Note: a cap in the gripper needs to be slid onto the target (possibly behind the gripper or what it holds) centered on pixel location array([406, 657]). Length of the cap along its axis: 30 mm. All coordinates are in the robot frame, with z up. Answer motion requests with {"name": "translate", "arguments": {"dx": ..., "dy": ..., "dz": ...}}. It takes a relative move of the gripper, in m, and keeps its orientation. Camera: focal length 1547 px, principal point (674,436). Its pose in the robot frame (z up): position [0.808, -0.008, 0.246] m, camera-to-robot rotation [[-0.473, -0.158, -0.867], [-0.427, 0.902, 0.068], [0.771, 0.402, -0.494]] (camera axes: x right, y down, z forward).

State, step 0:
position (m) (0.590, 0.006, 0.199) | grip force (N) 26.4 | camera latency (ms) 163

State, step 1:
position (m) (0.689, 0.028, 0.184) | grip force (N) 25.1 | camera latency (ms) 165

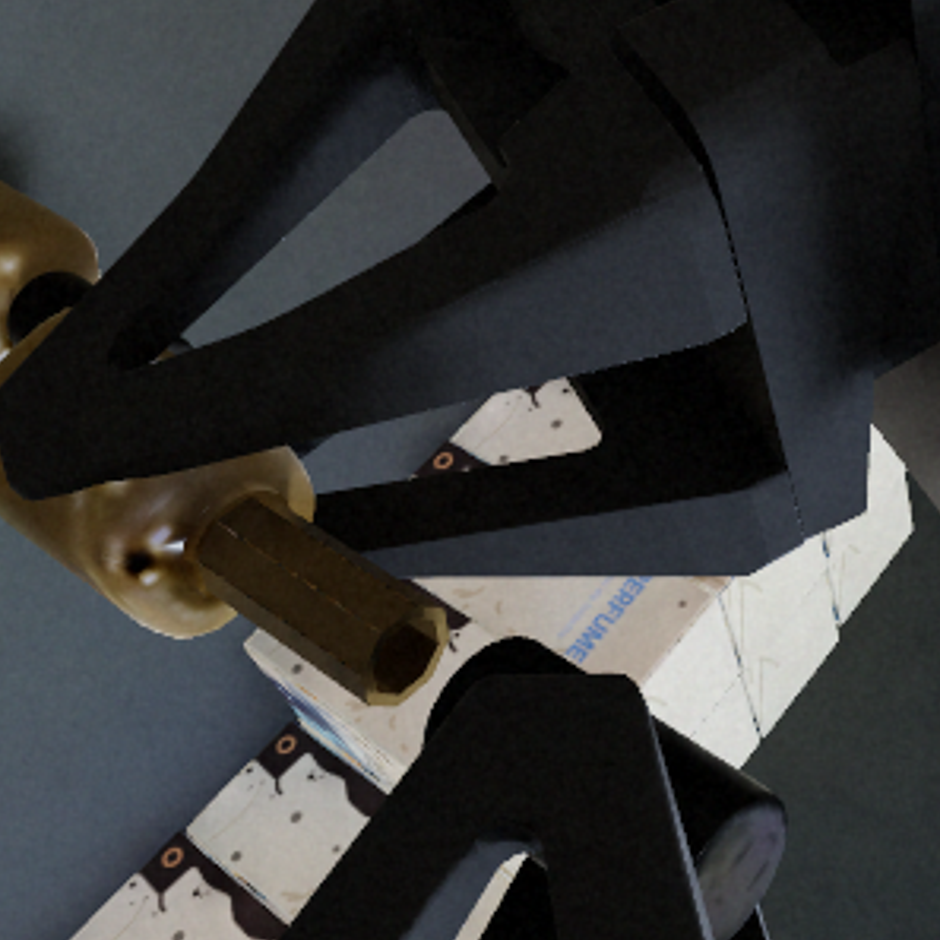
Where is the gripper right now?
(0.689, 0.028, 0.184)
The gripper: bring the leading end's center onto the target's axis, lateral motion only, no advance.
{"name": "translate", "arguments": {"dx": -0.006, "dy": 0.002, "dz": 0.000}}
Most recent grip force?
25.1 N
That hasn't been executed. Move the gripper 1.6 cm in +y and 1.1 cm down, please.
{"name": "translate", "arguments": {"dx": 0.000, "dy": 0.016, "dz": -0.011}}
